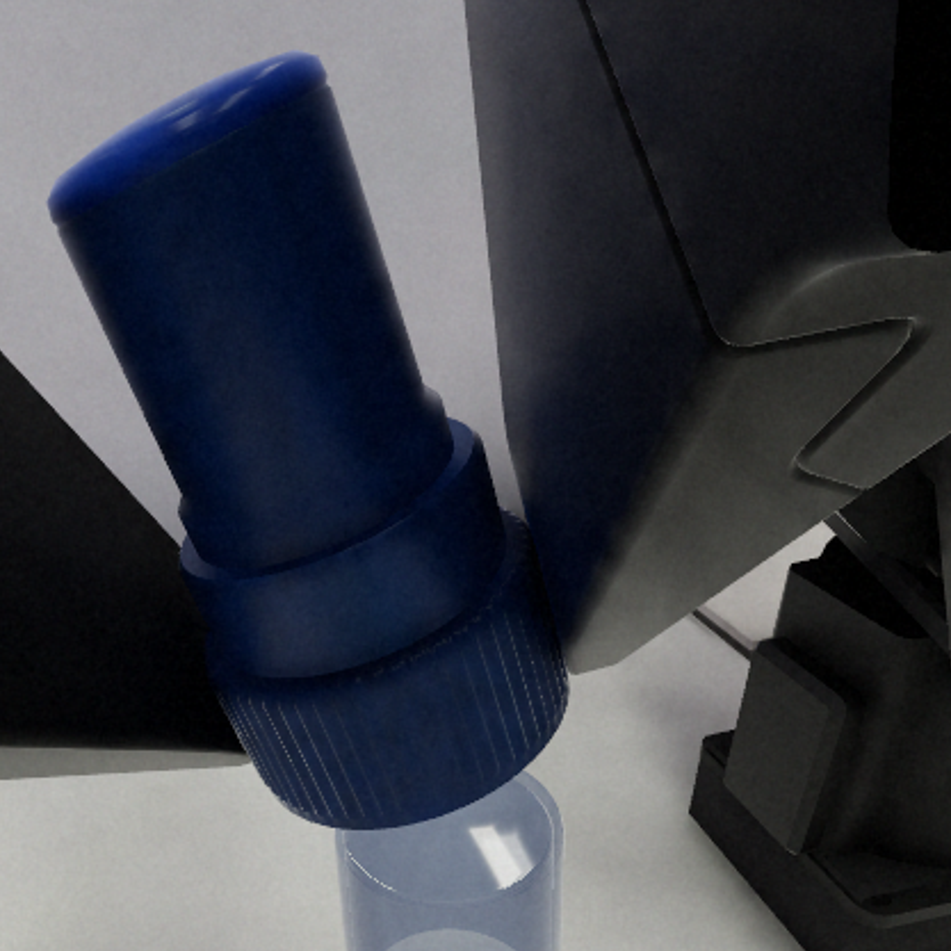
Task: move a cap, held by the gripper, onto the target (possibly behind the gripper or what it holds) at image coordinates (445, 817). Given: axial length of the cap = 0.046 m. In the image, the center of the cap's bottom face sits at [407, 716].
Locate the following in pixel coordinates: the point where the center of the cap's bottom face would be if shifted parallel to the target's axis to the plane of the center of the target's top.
[412, 784]
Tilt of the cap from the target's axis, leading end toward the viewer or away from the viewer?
away
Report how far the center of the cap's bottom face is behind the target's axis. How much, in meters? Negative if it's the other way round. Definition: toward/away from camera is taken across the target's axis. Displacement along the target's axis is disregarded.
0.0047
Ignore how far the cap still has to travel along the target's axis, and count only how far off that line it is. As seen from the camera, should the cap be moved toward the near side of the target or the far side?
near
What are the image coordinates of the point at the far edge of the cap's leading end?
[403, 633]
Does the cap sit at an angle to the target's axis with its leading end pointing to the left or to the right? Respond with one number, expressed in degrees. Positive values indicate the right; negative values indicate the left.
13.7
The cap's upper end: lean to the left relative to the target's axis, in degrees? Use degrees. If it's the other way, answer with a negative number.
13.7
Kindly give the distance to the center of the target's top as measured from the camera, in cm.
7.4 cm
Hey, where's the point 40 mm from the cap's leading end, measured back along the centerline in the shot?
[212, 219]
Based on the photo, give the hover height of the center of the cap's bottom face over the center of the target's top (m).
0.0081 m
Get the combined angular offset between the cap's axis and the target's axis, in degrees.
13.8°
